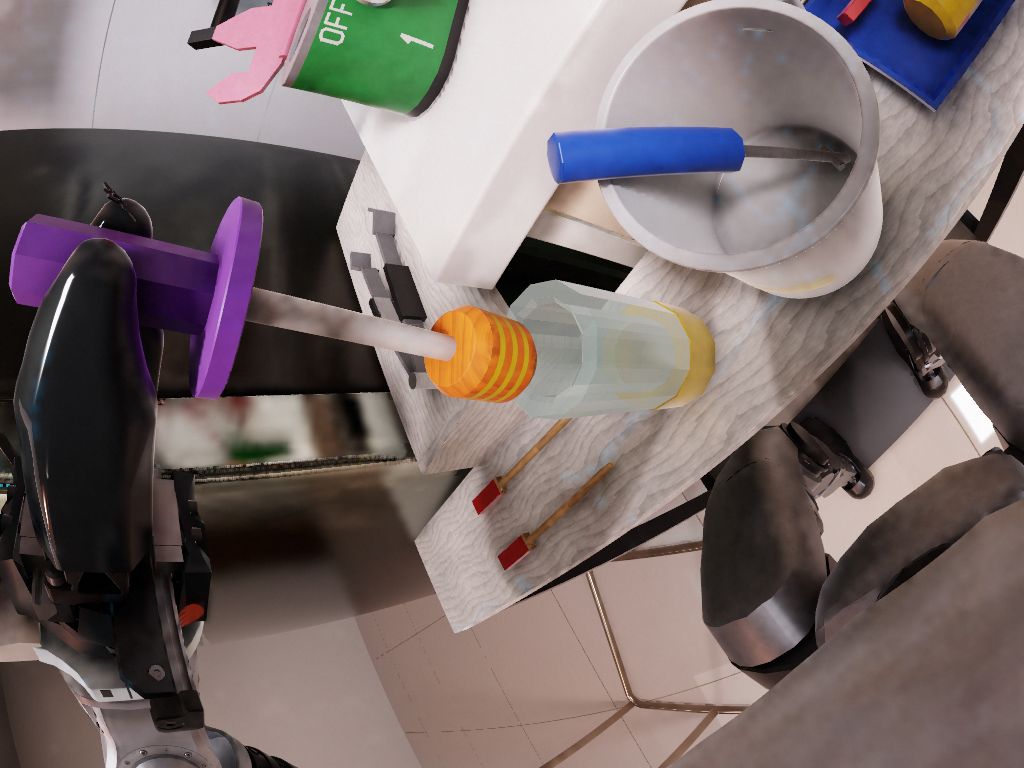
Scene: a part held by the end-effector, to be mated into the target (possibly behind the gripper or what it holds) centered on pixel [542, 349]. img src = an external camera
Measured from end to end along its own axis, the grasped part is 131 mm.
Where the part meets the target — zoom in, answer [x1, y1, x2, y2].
[150, 30, 660, 540]
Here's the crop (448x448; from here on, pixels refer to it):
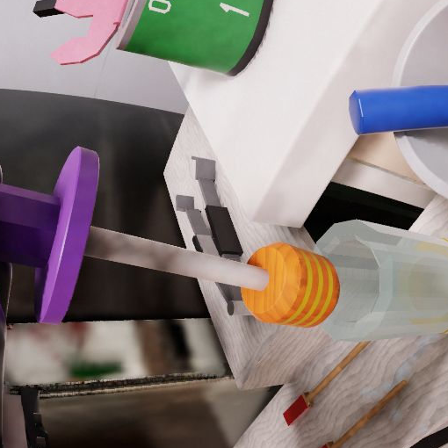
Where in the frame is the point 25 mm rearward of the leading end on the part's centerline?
(263, 280)
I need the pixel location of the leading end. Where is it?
(316, 292)
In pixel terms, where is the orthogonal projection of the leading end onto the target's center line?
(317, 279)
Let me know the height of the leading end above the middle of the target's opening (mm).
13.5
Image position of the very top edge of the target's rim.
(346, 234)
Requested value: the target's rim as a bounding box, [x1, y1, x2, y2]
[315, 235, 379, 325]
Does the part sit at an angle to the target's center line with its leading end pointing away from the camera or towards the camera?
away
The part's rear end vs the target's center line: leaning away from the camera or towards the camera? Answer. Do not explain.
towards
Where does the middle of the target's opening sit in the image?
(344, 280)
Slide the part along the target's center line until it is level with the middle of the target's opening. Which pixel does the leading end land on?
(343, 292)
